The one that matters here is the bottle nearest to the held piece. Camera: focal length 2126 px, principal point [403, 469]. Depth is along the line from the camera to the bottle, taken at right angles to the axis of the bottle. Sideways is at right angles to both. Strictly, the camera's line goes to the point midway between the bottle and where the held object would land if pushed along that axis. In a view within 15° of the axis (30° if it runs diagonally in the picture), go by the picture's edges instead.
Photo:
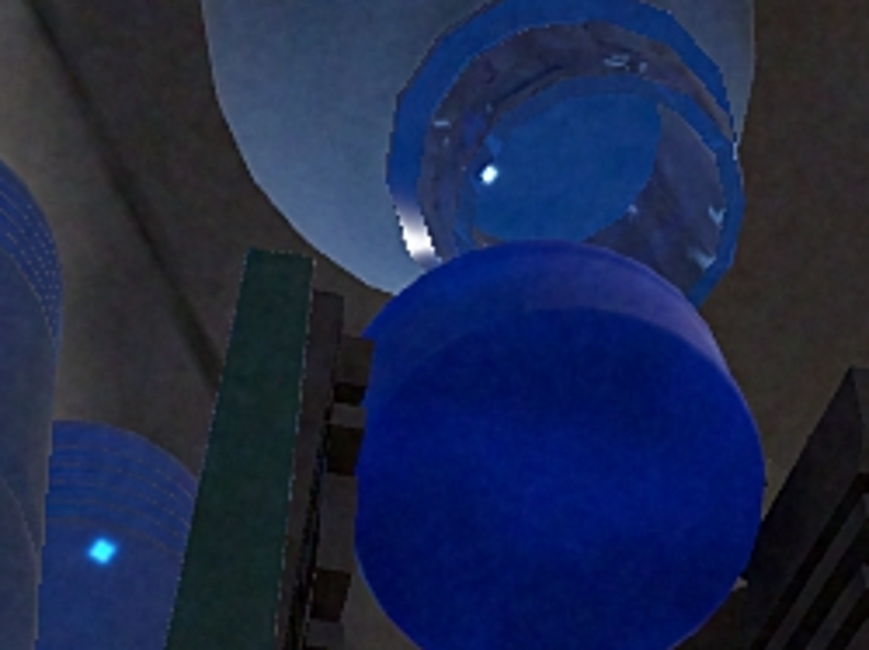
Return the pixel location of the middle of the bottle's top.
[601, 217]
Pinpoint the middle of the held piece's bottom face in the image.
[530, 430]
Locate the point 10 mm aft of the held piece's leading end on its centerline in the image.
[554, 492]
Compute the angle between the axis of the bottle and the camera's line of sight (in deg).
22°
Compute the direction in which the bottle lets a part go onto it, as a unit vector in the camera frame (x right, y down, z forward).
[-0.12, -0.42, 0.90]
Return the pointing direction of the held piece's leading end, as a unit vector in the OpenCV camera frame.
[-0.11, -0.44, 0.89]
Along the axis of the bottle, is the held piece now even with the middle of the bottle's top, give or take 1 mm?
No
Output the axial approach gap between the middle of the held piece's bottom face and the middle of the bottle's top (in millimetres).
25.4 mm
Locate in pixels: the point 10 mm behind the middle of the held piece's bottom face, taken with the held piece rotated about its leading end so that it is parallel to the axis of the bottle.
[556, 489]
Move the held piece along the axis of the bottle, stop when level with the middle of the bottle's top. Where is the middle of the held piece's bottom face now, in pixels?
[476, 307]
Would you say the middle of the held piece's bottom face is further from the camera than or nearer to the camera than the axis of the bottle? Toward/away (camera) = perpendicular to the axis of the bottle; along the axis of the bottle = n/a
Further
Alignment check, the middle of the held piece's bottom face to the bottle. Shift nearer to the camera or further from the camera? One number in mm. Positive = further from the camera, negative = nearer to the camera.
-1.7
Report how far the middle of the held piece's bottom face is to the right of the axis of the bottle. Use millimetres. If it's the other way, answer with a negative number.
-12.4
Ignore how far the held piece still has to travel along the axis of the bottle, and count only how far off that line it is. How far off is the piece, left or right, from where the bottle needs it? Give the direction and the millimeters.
12.4 mm left
